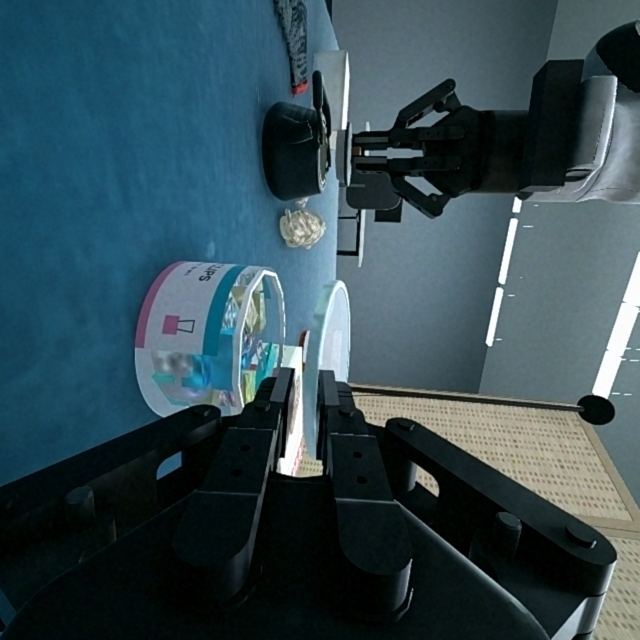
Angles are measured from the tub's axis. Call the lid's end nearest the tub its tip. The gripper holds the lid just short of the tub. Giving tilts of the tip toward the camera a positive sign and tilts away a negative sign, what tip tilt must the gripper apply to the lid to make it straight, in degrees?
+5.1°

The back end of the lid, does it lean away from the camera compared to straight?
No

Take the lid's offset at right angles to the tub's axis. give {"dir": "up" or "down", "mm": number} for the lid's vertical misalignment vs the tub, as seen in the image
{"dir": "down", "mm": 8.3}

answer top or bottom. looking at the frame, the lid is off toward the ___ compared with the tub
bottom

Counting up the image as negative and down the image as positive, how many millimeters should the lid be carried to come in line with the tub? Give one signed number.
-8.3 mm
